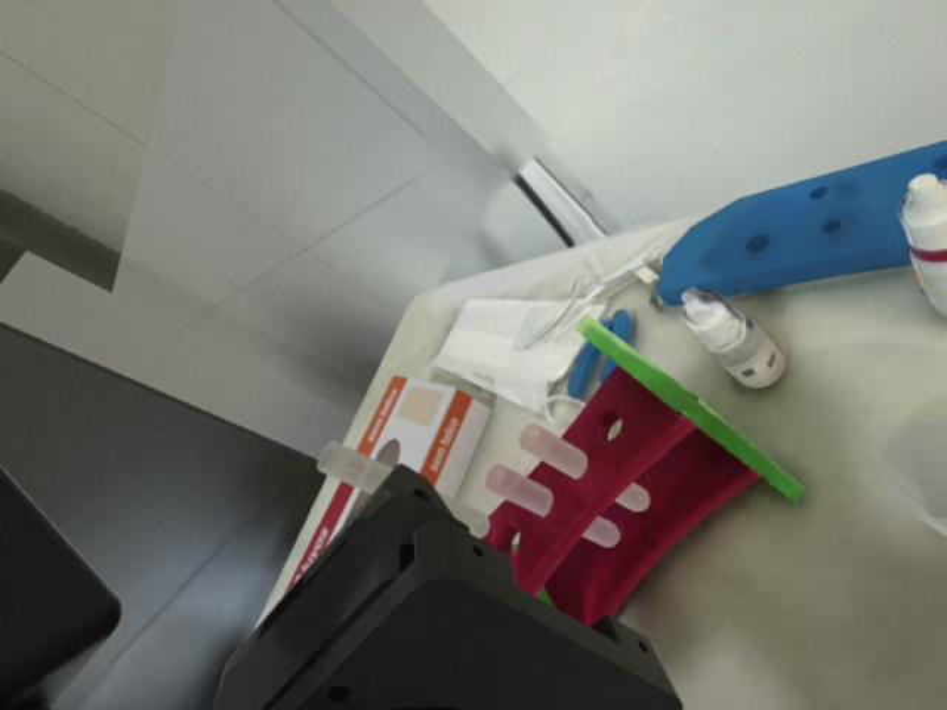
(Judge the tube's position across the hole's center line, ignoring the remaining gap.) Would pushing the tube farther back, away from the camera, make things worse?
Yes
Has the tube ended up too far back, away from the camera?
Yes
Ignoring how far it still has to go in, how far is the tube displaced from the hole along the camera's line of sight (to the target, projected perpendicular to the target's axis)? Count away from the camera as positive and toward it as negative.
+3 mm
